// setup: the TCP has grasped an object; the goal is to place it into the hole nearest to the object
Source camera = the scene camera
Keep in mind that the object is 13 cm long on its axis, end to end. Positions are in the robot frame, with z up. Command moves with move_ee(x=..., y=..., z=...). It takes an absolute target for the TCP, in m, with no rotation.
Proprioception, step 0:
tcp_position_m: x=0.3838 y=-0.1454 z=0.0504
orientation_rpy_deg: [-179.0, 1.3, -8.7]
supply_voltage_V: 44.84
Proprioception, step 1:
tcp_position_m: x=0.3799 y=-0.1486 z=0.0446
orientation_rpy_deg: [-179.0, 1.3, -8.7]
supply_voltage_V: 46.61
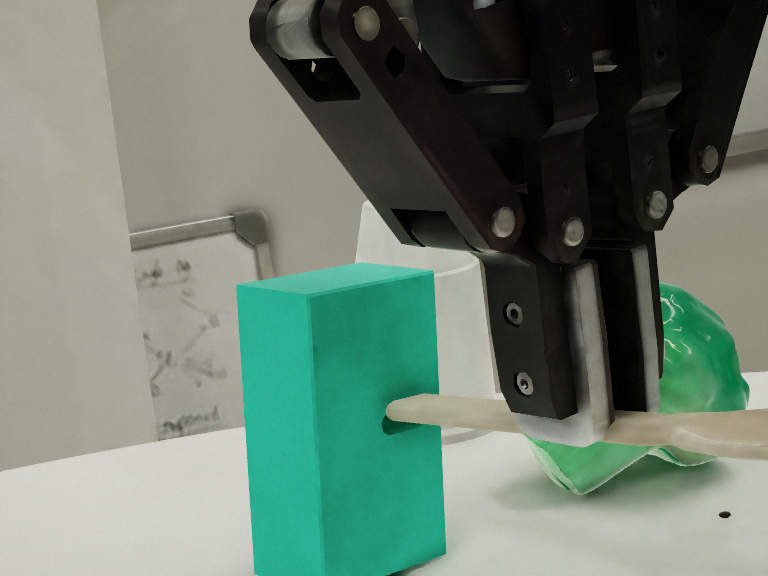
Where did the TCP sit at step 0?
x=0.3838 y=-0.1454 z=0.0504
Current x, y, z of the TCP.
x=0.3799 y=-0.1486 z=0.0446
